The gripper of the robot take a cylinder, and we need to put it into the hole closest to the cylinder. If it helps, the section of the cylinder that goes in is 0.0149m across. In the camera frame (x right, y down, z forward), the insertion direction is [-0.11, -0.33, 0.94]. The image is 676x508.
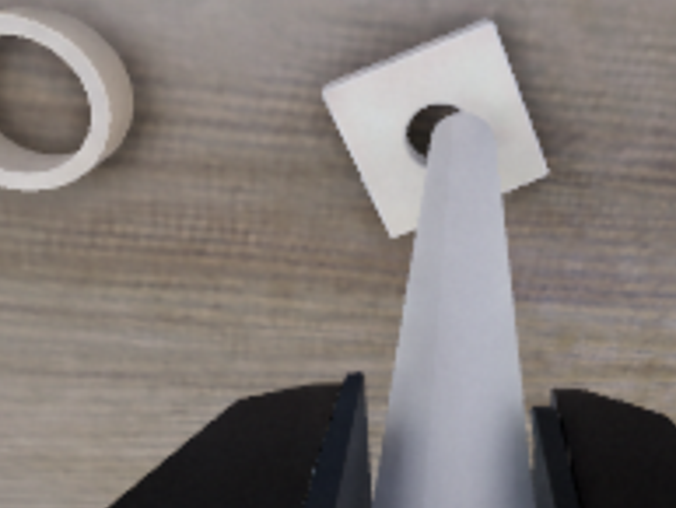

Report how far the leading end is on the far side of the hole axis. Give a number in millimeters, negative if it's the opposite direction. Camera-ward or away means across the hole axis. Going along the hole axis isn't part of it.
-2.1
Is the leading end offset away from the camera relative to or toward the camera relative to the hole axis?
Toward
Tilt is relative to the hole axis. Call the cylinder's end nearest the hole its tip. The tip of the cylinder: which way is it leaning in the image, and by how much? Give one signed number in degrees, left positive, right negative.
-7°
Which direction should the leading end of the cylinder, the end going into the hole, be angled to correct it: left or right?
left
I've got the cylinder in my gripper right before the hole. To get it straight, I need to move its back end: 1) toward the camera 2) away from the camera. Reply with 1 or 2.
1
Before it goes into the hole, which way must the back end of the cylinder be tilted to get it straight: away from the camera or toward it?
The back end must be tilted 2° toward the camera.
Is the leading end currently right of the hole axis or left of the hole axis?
Right
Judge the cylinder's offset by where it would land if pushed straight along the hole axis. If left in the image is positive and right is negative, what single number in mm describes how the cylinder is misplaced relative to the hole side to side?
-5.1 mm
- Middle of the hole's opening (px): (439, 137)
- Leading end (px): (463, 143)
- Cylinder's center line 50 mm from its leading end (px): (456, 250)
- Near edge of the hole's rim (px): (430, 105)
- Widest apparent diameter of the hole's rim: 68 px
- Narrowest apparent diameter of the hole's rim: 65 px
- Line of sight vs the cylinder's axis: 20°
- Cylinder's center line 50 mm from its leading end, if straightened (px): (492, 230)
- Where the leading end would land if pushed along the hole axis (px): (457, 124)
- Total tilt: 8°
